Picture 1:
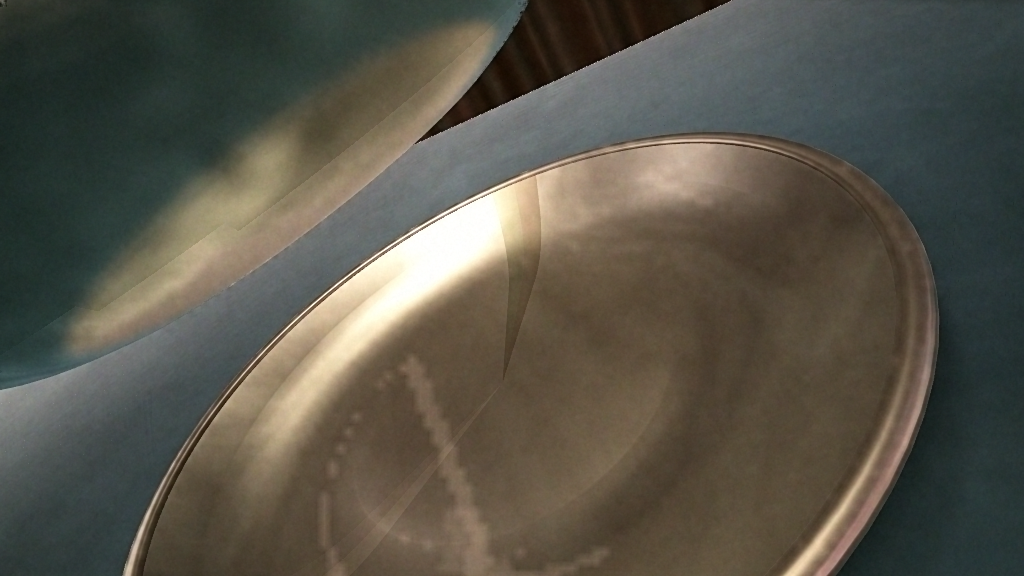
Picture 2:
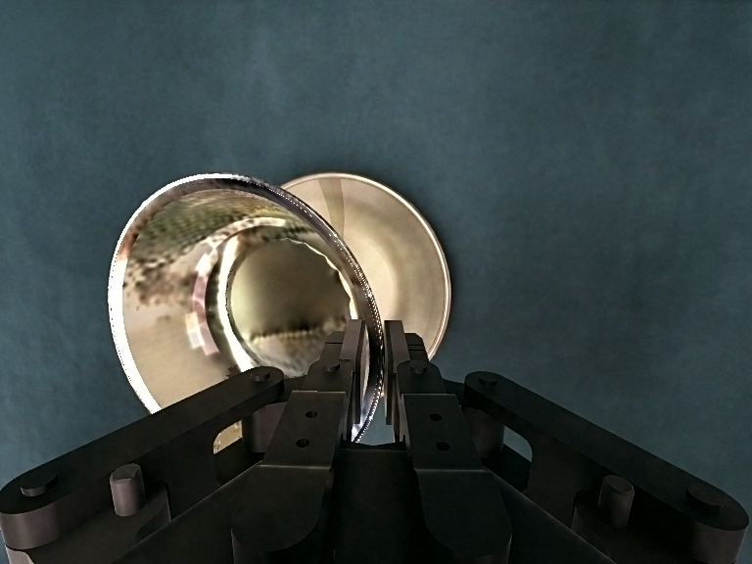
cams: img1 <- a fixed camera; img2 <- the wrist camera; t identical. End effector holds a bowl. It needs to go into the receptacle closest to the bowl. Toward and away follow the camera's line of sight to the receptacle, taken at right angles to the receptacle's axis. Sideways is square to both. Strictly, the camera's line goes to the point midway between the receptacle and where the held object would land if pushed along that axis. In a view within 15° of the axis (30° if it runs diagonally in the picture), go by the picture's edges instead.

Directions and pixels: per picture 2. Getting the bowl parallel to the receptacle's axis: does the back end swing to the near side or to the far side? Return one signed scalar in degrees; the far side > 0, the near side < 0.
-5.0
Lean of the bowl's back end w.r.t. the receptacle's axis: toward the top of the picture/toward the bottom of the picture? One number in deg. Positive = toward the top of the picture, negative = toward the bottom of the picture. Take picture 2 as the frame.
-0.6
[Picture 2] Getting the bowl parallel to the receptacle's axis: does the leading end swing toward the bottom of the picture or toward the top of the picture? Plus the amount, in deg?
0.6° down
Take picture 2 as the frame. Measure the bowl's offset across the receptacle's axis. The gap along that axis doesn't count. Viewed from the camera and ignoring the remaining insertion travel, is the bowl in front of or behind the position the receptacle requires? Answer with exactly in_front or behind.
behind
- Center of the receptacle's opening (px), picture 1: [467, 328]
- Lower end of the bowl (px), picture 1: [296, 175]
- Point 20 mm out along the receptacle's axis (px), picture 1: [408, 238]
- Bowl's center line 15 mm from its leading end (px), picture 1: [222, 89]
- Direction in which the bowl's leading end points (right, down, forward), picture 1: [0.51, 0.71, 0.48]
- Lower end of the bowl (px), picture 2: [287, 309]
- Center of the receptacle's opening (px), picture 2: [331, 292]
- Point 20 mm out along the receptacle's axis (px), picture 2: [318, 299]
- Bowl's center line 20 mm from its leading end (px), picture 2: [264, 321]
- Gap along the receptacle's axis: 36.9 mm
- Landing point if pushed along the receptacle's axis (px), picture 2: [316, 294]
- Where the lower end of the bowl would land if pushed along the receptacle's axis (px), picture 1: [421, 349]
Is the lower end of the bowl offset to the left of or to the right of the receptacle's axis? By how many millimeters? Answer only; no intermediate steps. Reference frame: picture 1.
8.8 mm left
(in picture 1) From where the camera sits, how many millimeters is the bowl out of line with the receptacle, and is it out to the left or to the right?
8.8 mm, to the left
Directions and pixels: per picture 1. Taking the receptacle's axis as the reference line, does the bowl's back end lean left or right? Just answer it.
Left
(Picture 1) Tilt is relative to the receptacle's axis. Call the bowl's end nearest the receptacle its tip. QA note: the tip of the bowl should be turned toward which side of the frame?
Left
